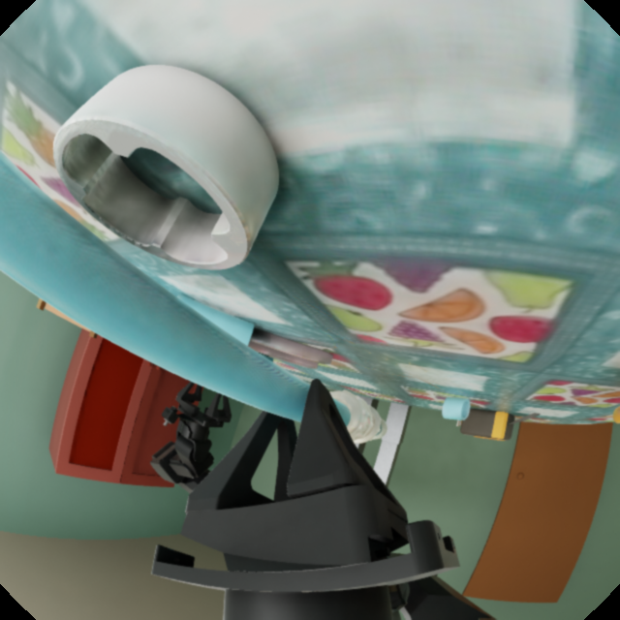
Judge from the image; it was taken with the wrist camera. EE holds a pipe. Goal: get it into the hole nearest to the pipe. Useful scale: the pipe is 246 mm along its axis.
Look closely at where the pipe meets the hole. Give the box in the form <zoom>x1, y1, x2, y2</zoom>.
<zoom>270, 380, 370, 480</zoom>
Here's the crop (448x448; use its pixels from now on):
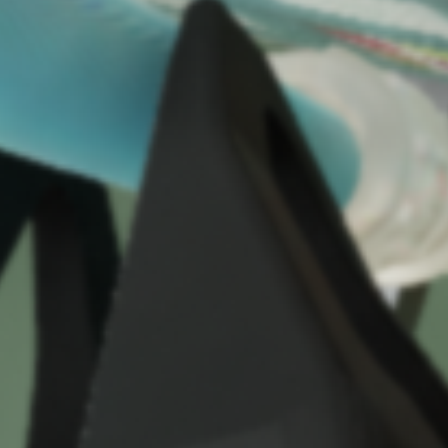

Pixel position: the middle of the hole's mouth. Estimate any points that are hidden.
[296, 152]

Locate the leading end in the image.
[298, 169]

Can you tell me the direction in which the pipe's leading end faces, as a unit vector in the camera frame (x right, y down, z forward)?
[0.45, 0.48, 0.75]

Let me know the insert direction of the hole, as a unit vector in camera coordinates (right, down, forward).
[0.36, 0.45, 0.81]

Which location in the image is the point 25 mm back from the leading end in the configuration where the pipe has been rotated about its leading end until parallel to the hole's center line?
[247, 148]

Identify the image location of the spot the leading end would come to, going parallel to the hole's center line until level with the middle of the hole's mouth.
[313, 175]

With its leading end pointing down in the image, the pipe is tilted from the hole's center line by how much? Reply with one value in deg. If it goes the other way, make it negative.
0

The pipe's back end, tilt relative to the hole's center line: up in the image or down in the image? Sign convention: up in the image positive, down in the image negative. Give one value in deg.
0

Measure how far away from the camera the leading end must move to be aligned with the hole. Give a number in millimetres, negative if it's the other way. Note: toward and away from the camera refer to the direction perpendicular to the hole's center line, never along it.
4.2

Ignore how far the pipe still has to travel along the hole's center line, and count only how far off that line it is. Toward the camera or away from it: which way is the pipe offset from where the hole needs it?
Toward

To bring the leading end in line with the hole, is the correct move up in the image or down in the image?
Up

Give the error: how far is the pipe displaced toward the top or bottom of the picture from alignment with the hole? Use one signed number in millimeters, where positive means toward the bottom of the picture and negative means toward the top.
+2.3 mm

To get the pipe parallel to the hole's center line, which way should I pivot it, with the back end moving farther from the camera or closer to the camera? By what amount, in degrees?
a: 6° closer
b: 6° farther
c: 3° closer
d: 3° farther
a

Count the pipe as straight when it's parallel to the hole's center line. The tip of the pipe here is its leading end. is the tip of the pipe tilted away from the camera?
no
